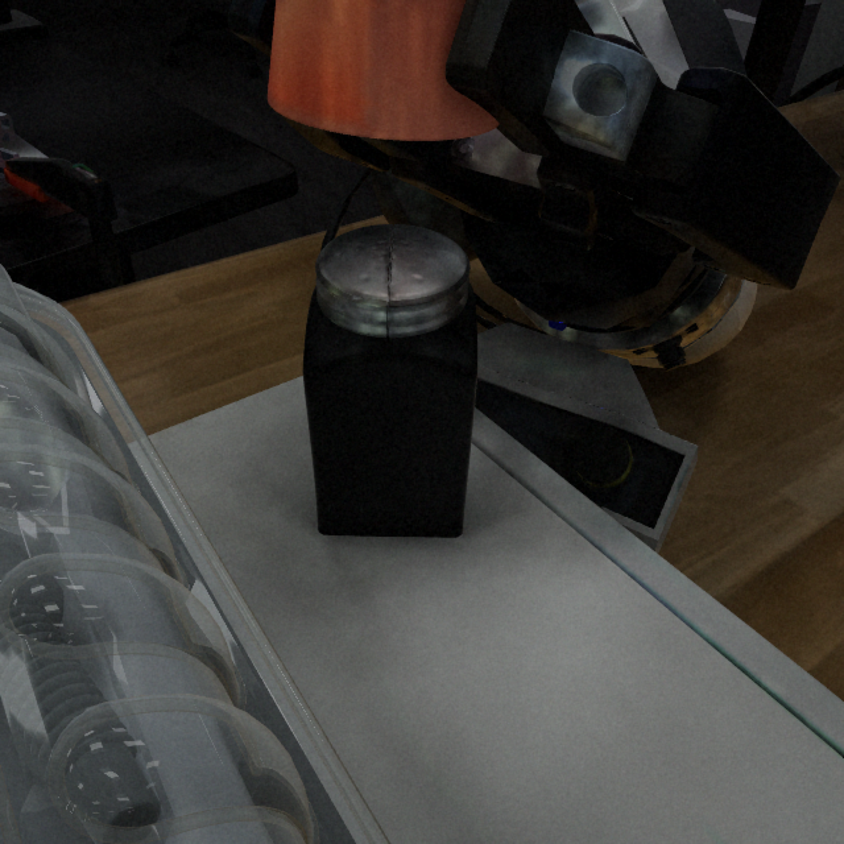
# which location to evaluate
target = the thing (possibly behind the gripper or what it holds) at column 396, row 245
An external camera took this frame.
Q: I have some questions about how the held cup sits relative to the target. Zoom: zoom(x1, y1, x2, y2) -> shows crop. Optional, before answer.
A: zoom(150, 0, 580, 430)
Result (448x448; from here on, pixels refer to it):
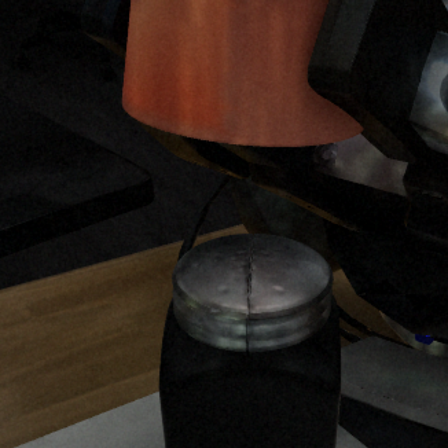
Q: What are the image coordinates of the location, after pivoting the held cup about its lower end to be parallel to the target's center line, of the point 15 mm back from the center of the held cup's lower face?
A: (246, 14)
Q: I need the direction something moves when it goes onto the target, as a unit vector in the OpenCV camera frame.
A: [-0.04, 0.76, 0.65]
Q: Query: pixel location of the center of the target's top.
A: (256, 256)
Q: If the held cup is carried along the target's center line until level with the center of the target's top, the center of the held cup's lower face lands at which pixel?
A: (244, 263)
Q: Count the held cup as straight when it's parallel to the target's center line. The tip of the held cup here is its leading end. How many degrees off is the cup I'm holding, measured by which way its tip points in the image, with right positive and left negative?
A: -4°
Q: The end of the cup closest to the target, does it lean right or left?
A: It leans left.
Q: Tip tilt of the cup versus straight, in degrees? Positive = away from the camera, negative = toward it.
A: -6°
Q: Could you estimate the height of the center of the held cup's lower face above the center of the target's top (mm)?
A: 27.6 mm
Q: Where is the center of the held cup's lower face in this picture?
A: (245, 114)
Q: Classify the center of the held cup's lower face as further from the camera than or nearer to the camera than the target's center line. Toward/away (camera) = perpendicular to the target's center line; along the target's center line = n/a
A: Nearer
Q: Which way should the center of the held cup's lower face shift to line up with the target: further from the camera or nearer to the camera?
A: Further
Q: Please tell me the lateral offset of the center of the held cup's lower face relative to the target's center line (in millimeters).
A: 3.9 mm
